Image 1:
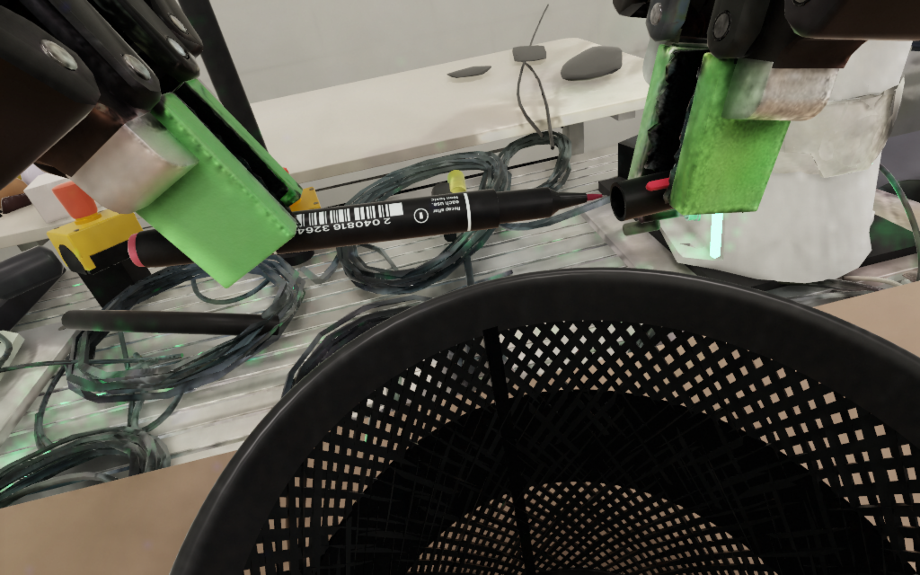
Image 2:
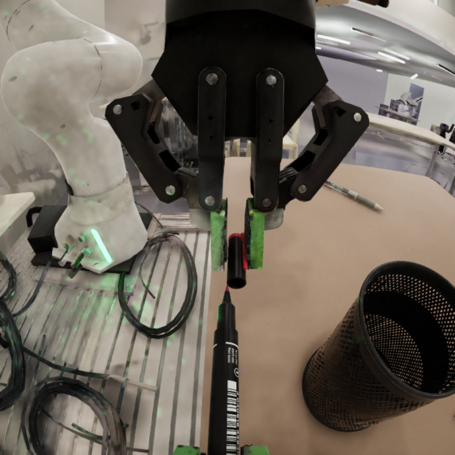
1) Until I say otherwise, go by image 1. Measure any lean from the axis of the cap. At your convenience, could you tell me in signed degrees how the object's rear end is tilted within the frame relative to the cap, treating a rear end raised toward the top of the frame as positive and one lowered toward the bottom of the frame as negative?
+6°

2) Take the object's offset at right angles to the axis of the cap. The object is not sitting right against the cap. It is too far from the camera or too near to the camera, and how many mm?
Too far from the camera, by 4.3 mm.

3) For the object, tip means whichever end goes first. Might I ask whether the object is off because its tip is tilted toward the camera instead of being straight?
No

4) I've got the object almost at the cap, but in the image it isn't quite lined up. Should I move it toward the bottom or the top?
bottom

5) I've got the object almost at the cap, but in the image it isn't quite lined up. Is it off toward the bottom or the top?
top

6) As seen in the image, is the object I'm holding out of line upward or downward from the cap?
upward
